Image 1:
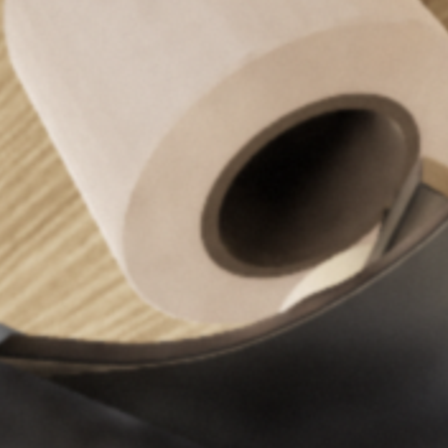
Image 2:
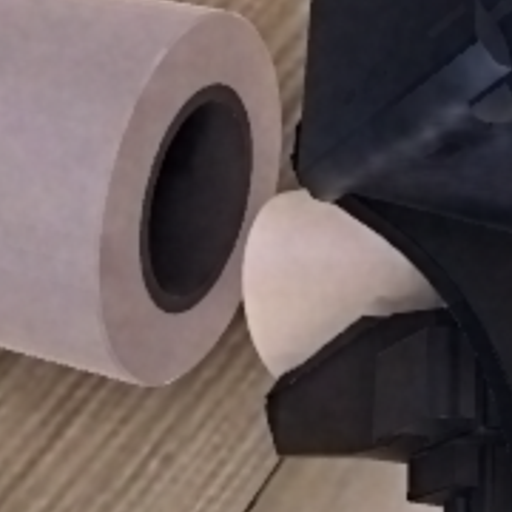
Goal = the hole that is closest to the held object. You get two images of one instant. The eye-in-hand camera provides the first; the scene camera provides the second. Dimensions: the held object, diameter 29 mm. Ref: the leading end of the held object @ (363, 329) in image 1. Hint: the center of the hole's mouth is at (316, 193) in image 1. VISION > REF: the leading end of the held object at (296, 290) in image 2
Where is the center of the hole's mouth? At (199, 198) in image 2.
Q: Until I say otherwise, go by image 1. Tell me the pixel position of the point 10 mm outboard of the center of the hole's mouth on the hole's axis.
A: (351, 243)

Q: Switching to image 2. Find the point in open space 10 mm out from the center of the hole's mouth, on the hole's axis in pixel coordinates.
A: (259, 211)

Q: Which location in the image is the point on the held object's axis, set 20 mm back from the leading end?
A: (416, 278)

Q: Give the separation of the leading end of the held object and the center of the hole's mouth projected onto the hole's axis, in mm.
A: 17.8 mm

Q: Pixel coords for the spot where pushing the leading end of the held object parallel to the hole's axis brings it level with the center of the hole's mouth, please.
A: (189, 265)

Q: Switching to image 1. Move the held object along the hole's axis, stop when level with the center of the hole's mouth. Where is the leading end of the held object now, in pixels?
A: (304, 242)

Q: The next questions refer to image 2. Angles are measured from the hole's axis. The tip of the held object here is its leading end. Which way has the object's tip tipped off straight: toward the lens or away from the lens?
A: Away from the lens, by 11.9°.

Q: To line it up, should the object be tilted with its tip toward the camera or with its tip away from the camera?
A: Tilt it 11.9° with its tip toward the camera.

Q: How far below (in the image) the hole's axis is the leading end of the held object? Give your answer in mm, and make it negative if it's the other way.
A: 10.0

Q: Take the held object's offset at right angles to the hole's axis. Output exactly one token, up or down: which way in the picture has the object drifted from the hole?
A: down

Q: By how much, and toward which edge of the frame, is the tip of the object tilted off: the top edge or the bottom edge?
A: 16.5° toward the bottom edge

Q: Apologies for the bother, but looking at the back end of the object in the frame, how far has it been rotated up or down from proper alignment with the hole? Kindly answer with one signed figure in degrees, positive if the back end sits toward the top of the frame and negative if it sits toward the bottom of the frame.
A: +16.5°

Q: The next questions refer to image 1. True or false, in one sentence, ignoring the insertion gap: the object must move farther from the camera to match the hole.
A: False, it must not move farther from the camera.

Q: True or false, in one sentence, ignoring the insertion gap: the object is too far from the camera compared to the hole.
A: True, it is too far from the camera.
